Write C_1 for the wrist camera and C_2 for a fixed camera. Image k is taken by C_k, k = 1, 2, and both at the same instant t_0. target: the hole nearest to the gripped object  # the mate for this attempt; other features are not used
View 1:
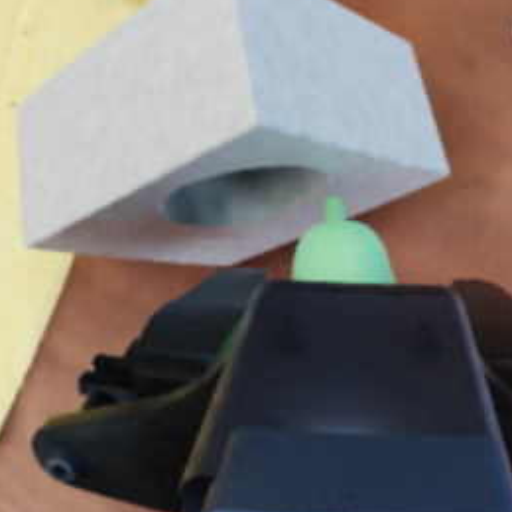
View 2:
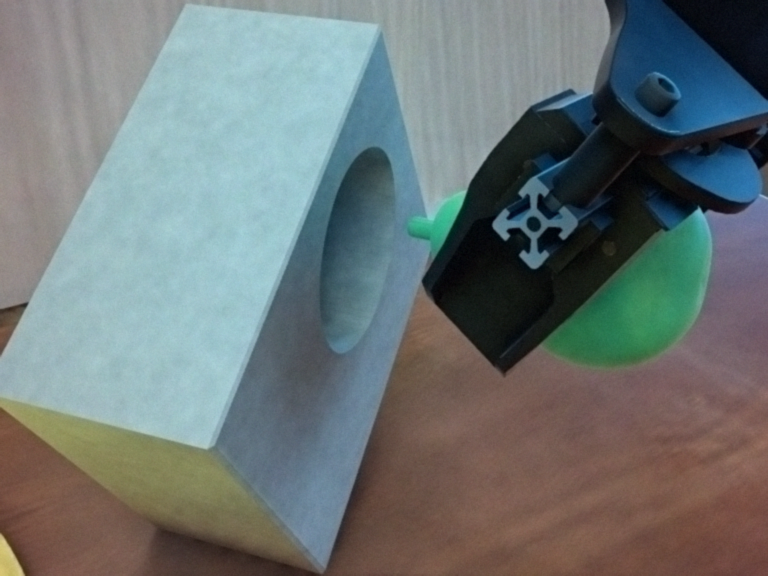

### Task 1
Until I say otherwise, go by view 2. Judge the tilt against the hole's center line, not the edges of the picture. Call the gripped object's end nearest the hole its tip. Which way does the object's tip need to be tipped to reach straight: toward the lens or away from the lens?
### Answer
Toward the lens, by 7°.
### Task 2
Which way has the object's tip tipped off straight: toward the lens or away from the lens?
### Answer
Away from the lens, by 7°.
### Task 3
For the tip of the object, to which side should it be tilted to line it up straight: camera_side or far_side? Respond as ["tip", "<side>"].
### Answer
["tip", "camera_side"]
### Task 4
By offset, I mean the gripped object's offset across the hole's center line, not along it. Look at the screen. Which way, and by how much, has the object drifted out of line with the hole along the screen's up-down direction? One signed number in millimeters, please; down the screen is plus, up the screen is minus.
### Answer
-6.5 mm
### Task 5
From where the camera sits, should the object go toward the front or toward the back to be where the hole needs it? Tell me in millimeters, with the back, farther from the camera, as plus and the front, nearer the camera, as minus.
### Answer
-18.6 mm
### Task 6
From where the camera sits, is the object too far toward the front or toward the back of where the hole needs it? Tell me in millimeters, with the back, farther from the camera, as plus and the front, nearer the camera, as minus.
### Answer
+18.6 mm
